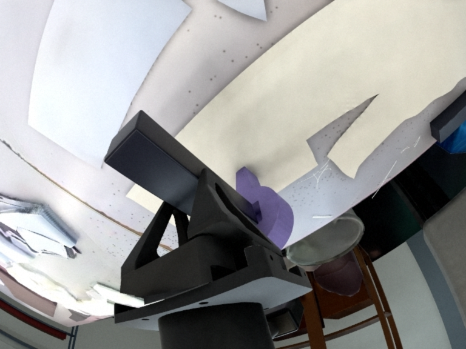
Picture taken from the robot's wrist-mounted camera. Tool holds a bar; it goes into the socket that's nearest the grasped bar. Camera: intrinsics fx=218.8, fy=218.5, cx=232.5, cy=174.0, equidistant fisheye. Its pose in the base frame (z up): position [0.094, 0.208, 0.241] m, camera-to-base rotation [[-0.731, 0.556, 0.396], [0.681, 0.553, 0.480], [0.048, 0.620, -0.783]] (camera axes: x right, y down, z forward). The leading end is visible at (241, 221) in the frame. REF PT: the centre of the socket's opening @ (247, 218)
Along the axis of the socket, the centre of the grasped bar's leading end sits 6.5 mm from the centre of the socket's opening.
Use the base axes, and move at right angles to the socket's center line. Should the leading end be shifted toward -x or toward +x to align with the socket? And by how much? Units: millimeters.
-x, 2.9 mm
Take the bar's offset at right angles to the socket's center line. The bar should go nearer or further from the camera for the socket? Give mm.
Further, 3.9 mm.
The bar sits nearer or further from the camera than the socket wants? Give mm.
Nearer, 3.9 mm.
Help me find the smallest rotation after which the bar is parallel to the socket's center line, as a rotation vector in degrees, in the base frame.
[10, 0, 8]
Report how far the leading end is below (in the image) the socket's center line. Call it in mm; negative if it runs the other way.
6.4
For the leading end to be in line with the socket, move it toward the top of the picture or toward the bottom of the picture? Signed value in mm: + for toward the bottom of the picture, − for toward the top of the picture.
-6.4
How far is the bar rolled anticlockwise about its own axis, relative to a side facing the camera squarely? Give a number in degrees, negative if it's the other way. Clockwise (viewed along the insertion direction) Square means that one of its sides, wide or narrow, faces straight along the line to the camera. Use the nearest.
-32
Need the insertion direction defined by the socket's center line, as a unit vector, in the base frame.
[0.00, 1.00, 0.00]
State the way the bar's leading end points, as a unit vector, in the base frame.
[0.14, 0.98, -0.17]
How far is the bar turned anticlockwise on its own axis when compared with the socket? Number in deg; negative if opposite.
3
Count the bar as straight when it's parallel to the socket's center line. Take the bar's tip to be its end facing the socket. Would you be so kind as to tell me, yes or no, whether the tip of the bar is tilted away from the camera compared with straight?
Yes
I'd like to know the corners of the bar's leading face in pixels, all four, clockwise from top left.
(225, 219), (252, 203), (259, 224), (231, 239)
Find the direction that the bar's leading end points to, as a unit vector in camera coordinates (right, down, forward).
[0.56, 0.51, 0.65]
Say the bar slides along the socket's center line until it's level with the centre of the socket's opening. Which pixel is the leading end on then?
(245, 224)
